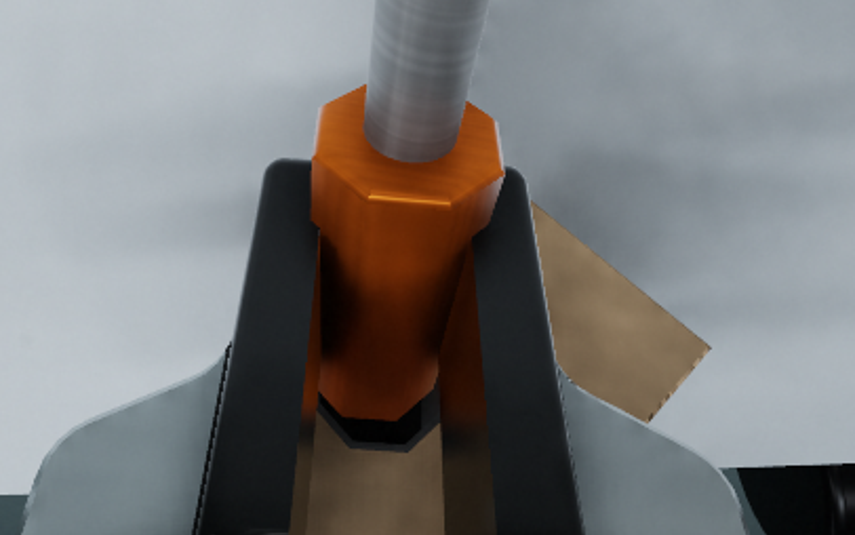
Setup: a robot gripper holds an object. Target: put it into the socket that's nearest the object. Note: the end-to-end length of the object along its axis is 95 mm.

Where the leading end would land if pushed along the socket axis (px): (364, 391)
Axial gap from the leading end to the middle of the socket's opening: 9.9 mm
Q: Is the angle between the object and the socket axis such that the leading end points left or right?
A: Right
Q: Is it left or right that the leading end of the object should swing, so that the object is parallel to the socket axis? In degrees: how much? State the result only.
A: 2° left
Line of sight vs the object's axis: 30°
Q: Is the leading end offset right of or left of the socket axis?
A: Left
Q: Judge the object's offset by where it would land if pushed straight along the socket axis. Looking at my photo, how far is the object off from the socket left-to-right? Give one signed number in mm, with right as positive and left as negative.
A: -2.0 mm
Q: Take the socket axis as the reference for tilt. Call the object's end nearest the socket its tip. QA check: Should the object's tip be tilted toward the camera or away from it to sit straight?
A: The tip should be tilted 6° away from the camera.
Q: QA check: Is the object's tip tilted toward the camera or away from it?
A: The tip is tilted 6° toward the camera.
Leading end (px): (371, 365)
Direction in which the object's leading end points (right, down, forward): [-0.08, 0.64, 0.76]
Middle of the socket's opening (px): (381, 383)
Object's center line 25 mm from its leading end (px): (391, 244)
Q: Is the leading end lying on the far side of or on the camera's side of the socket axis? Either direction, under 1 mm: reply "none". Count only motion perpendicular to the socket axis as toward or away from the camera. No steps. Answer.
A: Camera's side
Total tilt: 7°
